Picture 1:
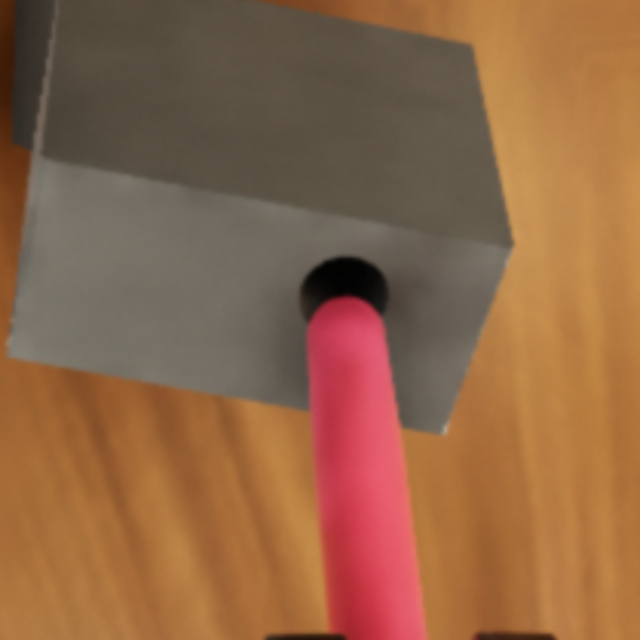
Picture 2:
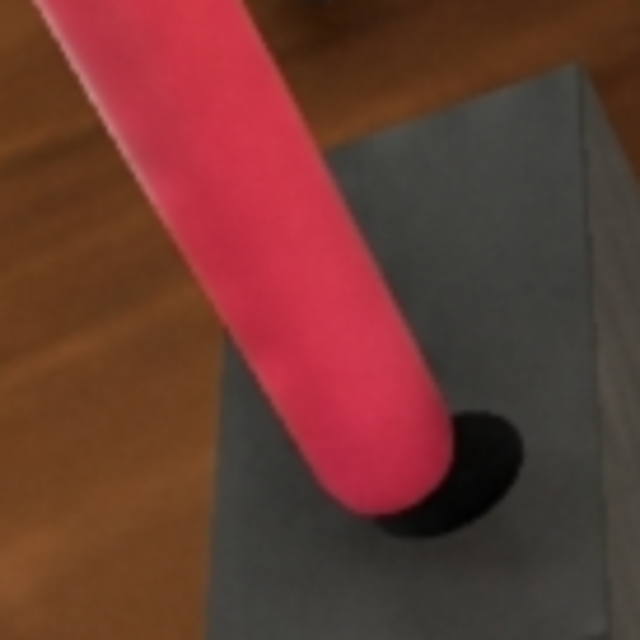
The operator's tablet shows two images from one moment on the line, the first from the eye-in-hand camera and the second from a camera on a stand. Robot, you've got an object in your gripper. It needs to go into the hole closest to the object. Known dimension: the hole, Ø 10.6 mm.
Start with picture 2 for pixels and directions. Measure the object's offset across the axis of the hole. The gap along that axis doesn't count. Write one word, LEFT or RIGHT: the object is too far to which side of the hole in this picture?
LEFT
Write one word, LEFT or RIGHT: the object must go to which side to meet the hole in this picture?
RIGHT
